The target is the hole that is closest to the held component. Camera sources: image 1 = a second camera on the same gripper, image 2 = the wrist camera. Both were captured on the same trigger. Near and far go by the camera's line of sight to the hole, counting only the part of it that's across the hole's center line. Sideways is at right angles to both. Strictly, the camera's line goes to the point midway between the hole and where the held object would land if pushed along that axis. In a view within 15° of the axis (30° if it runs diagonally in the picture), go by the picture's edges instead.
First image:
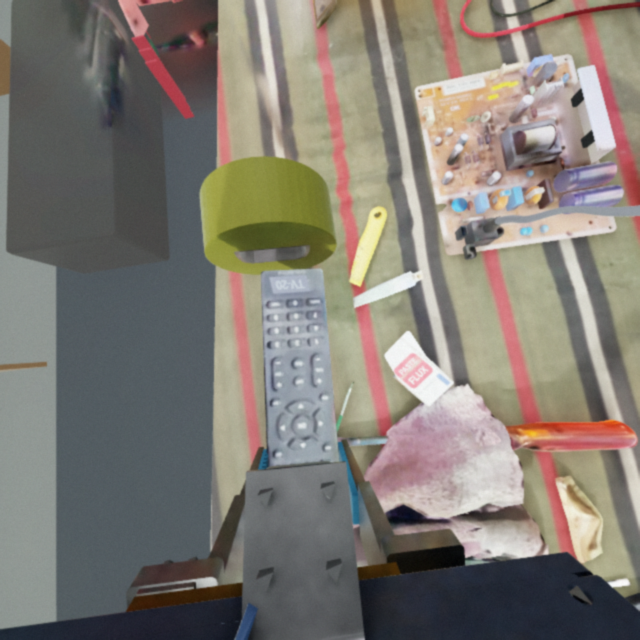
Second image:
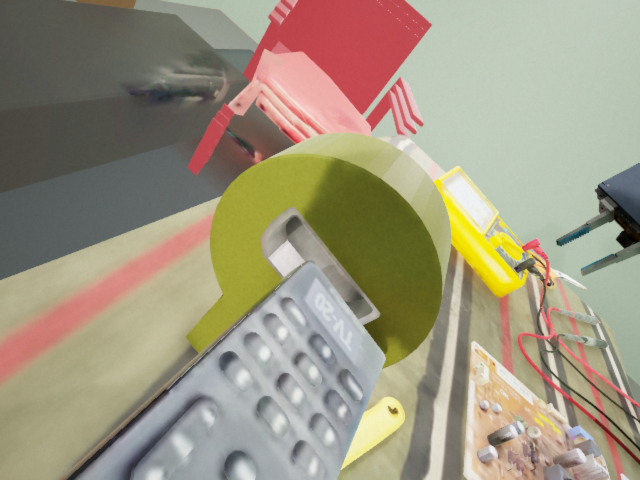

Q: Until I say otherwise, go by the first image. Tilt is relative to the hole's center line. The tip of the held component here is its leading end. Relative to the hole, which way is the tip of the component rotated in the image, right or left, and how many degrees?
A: Right, 3 degrees
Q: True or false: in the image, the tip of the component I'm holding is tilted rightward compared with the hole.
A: True
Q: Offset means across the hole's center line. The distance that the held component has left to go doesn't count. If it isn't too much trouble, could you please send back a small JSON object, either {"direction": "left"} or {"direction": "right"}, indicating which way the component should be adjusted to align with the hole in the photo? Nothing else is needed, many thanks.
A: {"direction": "left"}
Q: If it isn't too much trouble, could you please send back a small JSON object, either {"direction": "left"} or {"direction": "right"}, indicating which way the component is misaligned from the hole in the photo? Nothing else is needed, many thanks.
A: {"direction": "right"}
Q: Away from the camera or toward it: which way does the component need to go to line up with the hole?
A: away
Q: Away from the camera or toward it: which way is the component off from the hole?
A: toward
